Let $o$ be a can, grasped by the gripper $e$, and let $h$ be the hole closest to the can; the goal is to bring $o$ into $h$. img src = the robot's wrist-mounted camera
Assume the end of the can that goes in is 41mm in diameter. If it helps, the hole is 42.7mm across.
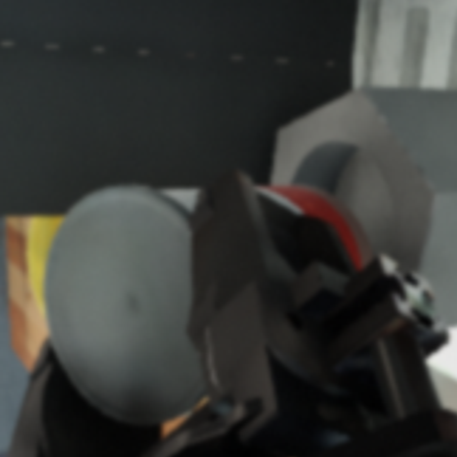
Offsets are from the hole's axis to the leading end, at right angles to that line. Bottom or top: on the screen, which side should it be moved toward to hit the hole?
top

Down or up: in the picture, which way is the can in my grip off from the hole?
down

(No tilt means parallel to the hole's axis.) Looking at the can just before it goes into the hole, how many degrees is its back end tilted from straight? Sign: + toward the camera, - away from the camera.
+23°

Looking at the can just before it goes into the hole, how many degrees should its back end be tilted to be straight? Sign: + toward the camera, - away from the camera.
-23°

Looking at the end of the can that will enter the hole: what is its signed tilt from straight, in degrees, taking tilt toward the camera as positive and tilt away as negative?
-23°
